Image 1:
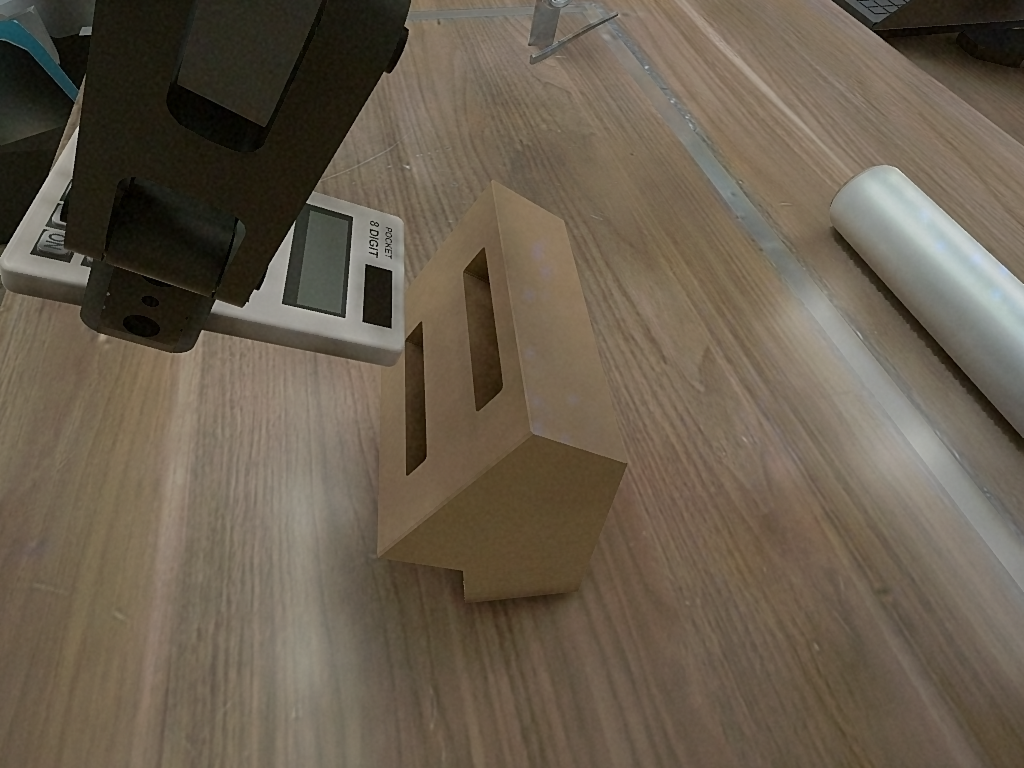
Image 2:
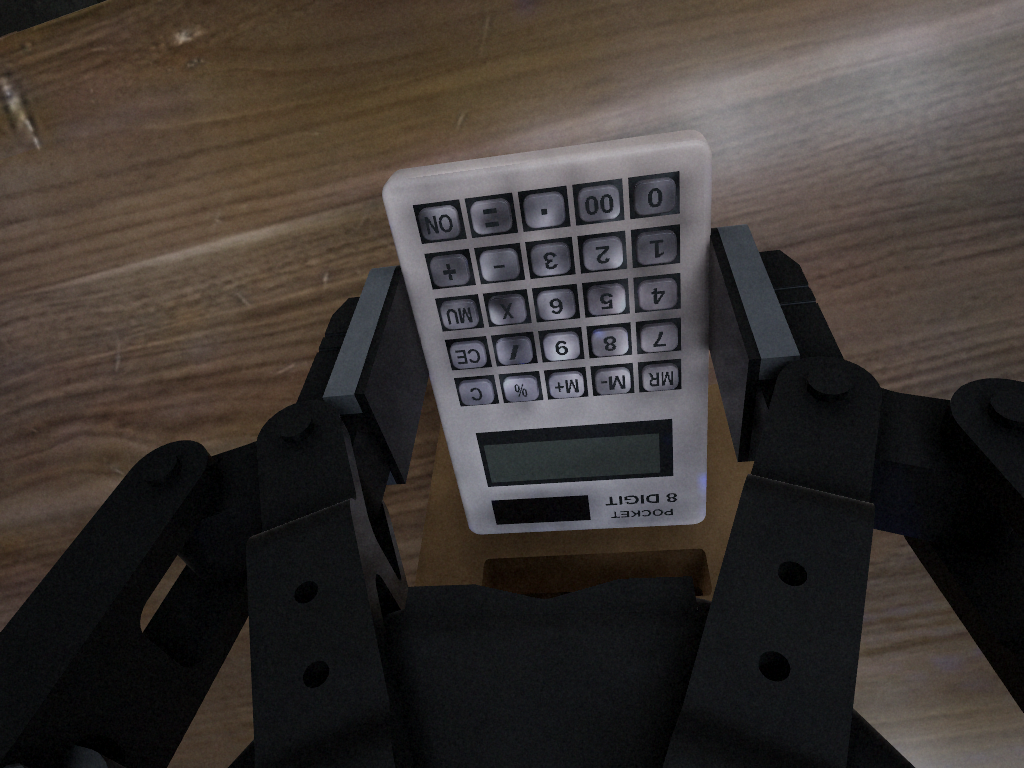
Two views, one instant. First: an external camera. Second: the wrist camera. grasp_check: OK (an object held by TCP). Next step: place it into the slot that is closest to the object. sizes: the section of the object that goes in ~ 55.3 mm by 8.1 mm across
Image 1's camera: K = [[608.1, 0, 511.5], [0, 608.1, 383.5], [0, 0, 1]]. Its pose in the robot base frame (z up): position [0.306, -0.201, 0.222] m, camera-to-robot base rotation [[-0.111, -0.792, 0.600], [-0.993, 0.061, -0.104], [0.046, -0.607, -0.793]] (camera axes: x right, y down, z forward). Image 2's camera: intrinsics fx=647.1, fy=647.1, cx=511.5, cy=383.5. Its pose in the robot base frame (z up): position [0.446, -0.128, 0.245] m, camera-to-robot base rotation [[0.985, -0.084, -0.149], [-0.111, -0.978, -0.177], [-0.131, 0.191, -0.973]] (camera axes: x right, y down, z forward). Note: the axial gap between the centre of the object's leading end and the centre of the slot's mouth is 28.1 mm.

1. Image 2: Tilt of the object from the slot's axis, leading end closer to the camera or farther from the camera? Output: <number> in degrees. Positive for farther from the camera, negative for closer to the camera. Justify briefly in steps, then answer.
If it were straight, the object would be seen about 33° from end-on
It's seen about 44° from end-on
Its rear end leans 44 - 33 = 11° farther from the camera, so its leading end points closer to the camera
Final answer: -11
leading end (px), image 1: (401, 288)
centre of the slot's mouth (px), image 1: (480, 323)
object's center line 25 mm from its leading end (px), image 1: (312, 264)
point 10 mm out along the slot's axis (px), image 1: (453, 311)
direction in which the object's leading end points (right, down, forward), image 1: [0.89, 0.19, 0.41]
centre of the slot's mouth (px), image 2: (592, 576)
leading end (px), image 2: (584, 519)
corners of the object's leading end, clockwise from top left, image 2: (475, 513), (699, 501), (704, 526), (471, 537)
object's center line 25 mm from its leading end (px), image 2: (574, 438)
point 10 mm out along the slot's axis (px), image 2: (589, 557)
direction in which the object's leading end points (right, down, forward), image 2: [0.15, 0.82, 0.55]
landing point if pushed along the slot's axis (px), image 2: (593, 577)
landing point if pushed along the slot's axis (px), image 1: (481, 321)
